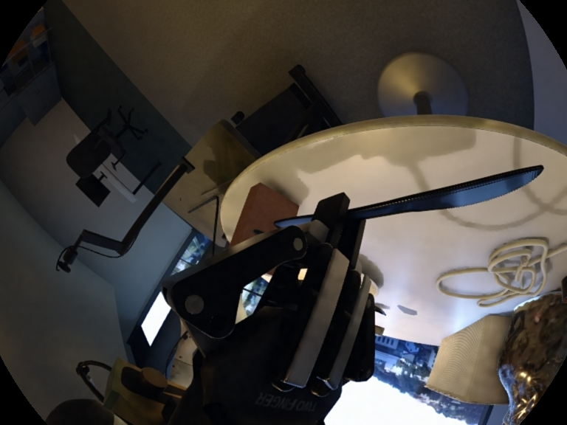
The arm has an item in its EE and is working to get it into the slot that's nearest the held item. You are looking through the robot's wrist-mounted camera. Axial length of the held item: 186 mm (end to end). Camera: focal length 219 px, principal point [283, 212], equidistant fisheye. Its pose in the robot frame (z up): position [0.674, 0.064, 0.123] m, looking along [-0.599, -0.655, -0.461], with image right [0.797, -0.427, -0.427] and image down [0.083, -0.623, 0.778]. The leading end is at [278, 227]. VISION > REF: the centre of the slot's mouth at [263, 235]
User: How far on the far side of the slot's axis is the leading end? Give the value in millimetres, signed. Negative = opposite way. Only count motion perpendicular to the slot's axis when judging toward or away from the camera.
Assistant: 2.5
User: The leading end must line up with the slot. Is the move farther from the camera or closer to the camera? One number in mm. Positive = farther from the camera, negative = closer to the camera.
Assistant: -2.5
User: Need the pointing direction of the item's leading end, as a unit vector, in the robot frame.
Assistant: [-0.93, -0.36, 0.00]
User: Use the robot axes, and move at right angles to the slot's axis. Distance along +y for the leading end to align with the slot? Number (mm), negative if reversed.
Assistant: -1.8
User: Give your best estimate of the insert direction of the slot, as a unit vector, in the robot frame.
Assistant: [-0.93, -0.37, 0.00]
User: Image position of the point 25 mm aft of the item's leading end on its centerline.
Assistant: [296, 224]
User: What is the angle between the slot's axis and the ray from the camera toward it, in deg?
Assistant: 31
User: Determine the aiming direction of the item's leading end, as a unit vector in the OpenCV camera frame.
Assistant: [-0.59, 0.15, 0.79]
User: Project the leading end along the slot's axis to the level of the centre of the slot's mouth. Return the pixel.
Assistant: [264, 229]
